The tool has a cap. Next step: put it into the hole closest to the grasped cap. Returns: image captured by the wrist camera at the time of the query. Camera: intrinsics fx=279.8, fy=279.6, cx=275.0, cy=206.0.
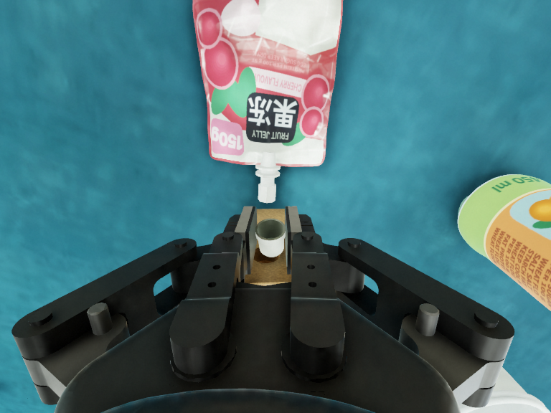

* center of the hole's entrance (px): [265, 254]
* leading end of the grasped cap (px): [271, 249]
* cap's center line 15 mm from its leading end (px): [270, 231]
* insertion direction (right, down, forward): [-0.03, 0.91, 0.40]
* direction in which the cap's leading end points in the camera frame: [0.04, 0.75, 0.65]
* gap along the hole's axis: 1.9 mm
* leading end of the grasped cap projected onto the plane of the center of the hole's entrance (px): [271, 251]

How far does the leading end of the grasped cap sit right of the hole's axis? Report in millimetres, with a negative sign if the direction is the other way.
+3.6

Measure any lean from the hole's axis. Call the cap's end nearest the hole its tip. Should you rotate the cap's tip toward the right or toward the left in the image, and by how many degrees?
Toward the left, 4°

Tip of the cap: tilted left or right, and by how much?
Right by 4°

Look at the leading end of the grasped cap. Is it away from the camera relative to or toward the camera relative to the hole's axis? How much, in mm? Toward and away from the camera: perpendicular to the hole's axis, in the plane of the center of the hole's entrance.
away, 2.9 mm

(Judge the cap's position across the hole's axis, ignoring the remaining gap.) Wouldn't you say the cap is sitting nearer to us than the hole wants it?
No

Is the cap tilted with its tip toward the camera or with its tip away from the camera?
It's tilted 17° with its tip away from the camera.

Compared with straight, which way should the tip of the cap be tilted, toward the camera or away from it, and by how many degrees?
Toward the camera, 17°
